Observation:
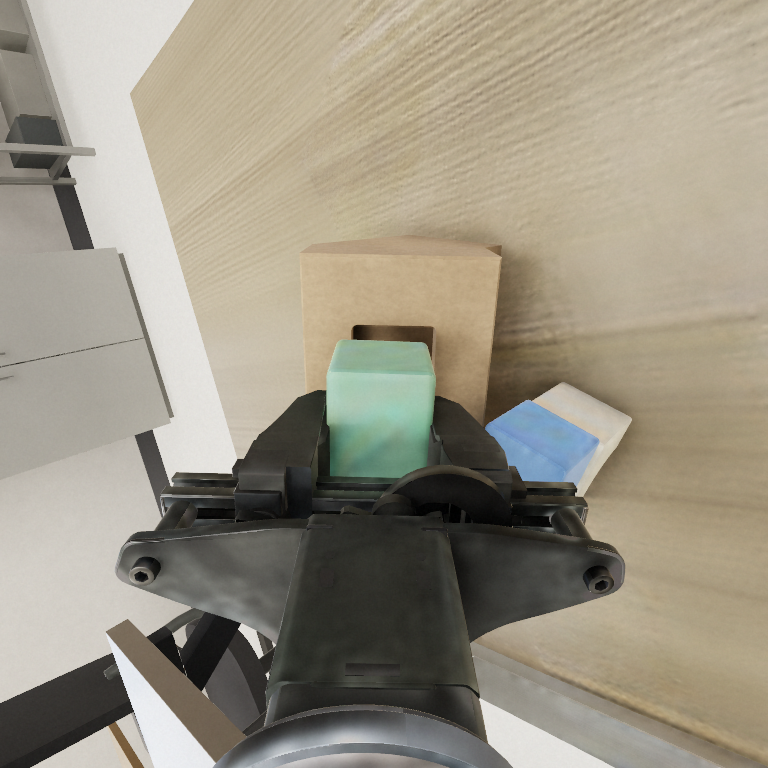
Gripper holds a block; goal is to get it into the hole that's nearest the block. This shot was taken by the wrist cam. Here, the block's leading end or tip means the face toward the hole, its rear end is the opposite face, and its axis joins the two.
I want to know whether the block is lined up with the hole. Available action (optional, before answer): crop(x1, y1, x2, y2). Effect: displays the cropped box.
crop(220, 290, 500, 570)
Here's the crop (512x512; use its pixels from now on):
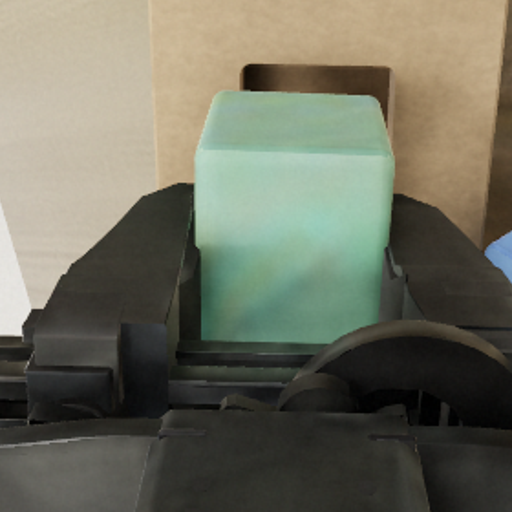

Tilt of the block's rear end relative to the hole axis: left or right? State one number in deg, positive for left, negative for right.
0

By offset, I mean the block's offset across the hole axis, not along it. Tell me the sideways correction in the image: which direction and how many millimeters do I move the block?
Right, 4.4 mm

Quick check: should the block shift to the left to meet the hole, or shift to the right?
It should shift to the right.

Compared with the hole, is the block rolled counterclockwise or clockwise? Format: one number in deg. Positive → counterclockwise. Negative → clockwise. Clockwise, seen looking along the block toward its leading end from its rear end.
-1

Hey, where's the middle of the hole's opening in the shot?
[314, 206]

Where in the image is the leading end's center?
[291, 240]

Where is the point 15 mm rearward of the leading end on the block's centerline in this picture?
[290, 280]

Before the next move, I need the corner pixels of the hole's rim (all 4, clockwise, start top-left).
[239, 63], [397, 66], [380, 333], [240, 330]

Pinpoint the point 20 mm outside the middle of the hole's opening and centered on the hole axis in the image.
[315, 251]

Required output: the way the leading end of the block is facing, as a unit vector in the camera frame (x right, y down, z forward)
[0.01, -0.37, 0.93]

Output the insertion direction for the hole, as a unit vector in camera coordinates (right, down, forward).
[0.01, -0.37, 0.93]

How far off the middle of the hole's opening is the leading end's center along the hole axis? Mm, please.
15.4 mm

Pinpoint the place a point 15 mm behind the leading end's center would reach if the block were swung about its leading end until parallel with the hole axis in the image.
[290, 279]

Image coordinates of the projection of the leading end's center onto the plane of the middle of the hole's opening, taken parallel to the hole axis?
[292, 207]

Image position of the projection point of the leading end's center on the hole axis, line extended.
[315, 240]
